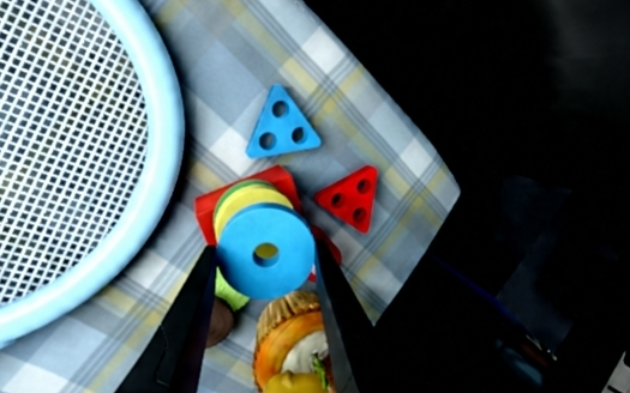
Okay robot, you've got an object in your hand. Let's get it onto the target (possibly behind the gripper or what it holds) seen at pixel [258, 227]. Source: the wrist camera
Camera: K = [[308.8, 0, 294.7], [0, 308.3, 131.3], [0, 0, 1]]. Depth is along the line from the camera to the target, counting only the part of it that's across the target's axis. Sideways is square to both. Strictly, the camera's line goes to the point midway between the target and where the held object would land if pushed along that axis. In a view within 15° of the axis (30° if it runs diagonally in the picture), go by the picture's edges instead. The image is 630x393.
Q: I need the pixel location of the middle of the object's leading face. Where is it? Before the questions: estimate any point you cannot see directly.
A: [266, 246]

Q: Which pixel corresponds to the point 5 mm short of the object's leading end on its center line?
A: [266, 252]

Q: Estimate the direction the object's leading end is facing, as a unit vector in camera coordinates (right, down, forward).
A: [-0.07, -0.16, 0.98]

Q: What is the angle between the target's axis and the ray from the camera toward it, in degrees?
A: 28°

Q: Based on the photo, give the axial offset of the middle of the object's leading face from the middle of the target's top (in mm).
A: 23.6 mm

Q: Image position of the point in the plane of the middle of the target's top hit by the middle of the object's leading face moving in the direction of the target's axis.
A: [256, 225]

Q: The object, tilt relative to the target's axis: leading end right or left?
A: right

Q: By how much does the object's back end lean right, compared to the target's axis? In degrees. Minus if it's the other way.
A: -13

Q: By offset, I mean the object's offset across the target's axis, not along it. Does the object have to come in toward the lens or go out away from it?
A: out
